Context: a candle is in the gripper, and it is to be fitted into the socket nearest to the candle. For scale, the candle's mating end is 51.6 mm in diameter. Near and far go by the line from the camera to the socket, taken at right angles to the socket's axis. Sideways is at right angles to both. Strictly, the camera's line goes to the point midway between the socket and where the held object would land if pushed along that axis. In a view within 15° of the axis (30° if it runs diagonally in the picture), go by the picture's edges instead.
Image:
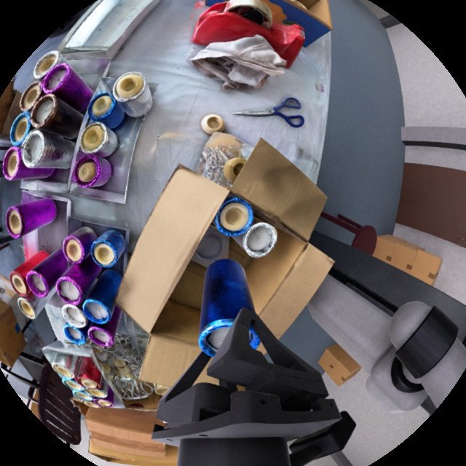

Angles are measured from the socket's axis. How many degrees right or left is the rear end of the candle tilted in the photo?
12.7° left.
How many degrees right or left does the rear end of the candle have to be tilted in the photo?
12.7° right.
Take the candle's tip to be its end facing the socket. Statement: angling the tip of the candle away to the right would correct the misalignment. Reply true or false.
false
